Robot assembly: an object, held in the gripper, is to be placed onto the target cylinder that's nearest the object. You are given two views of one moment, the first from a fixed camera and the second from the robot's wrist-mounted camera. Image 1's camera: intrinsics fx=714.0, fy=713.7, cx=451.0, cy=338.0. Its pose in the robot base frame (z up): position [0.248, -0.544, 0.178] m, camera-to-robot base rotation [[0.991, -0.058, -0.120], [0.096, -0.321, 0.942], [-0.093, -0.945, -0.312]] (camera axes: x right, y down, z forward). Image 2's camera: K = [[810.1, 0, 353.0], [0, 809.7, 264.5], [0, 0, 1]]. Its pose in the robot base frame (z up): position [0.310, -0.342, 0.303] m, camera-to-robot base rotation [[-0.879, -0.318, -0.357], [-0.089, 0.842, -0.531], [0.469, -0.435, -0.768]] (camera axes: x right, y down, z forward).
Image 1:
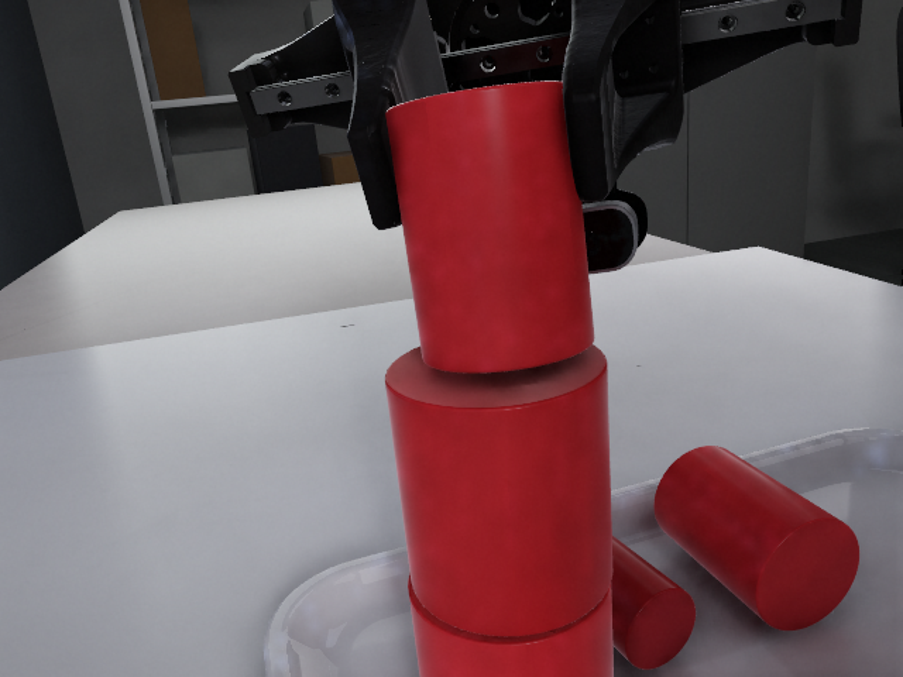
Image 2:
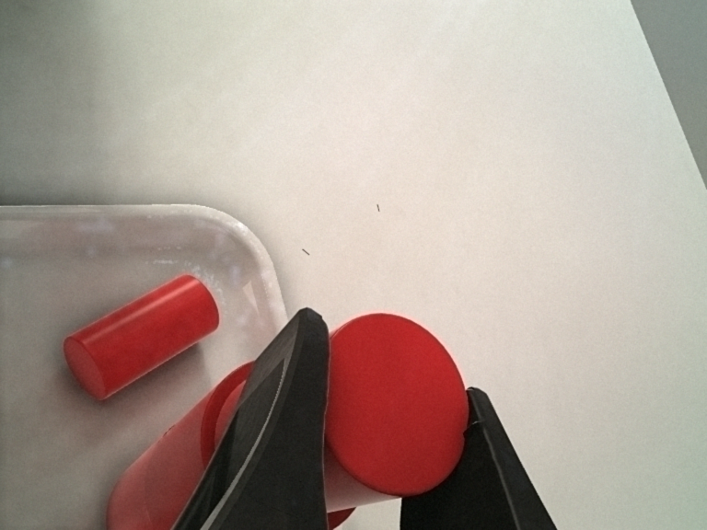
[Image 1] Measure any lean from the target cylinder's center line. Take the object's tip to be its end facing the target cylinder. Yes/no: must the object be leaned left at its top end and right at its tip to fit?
no
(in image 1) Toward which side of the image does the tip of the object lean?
Right
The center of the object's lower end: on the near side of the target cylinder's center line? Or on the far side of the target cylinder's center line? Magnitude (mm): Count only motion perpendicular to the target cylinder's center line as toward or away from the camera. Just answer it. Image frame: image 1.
Far side, 1.2 mm
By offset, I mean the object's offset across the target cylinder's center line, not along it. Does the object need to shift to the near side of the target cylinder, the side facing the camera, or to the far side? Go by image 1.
near
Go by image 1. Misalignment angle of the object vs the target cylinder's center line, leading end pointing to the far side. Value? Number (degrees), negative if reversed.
-5
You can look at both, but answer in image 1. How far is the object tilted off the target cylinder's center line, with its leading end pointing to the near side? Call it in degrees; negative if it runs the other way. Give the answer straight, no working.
5
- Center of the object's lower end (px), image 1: (507, 348)
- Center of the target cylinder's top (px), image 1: (494, 363)
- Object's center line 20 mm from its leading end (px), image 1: (495, 250)
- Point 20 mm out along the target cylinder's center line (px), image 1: (486, 267)
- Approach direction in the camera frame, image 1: [0.09, 0.95, 0.31]
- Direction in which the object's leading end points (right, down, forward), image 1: [0.14, 0.97, 0.22]
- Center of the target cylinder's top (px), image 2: (290, 443)
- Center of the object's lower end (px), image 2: (283, 443)
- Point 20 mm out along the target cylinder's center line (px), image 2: (327, 419)
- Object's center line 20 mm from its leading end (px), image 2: (323, 428)
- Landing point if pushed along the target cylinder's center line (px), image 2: (279, 446)
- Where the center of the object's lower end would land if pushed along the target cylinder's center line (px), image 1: (508, 360)
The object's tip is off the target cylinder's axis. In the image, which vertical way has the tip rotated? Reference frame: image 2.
Up
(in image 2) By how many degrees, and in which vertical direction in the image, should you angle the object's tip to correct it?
5° down
